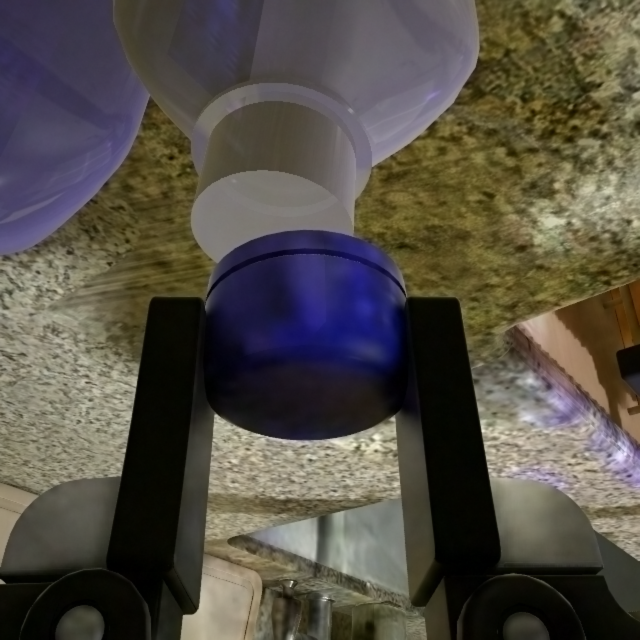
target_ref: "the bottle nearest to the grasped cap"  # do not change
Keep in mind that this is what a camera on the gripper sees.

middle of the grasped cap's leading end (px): (306, 295)
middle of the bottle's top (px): (271, 232)
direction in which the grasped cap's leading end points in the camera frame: [-0.02, -0.83, 0.56]
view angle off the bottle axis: 47°
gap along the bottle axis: 9.1 mm
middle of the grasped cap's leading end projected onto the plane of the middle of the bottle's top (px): (310, 251)
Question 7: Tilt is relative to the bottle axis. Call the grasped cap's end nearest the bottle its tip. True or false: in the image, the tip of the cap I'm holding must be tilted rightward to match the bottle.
True
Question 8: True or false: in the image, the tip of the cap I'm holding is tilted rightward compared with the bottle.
False
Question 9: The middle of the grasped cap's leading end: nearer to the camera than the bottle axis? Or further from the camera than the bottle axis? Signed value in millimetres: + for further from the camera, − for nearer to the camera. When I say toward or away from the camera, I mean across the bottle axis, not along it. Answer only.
3.4
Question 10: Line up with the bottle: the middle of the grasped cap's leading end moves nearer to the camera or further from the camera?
nearer
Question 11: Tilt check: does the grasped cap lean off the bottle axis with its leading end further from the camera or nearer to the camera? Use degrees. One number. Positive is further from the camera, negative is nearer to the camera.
-1
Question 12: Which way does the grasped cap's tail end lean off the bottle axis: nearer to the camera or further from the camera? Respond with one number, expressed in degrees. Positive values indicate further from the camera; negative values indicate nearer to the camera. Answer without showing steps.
1
